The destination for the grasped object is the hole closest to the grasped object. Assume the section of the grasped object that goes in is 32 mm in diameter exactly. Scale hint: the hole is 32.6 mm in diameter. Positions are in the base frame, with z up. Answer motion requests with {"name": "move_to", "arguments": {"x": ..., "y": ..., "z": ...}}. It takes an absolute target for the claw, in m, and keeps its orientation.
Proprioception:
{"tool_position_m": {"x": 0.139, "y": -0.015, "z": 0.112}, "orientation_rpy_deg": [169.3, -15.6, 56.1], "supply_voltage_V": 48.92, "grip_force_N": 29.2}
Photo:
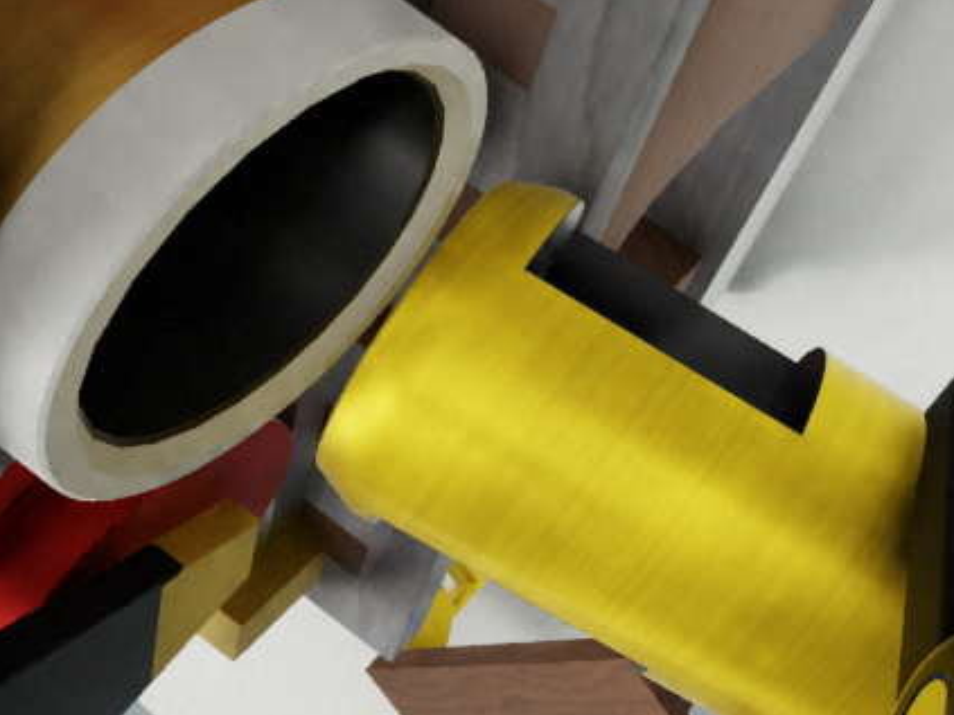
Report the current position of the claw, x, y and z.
{"x": 0.139, "y": -0.015, "z": 0.112}
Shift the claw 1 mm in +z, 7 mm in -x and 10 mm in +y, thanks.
{"name": "move_to", "arguments": {"x": 0.132, "y": -0.005, "z": 0.113}}
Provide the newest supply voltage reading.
48.92 V
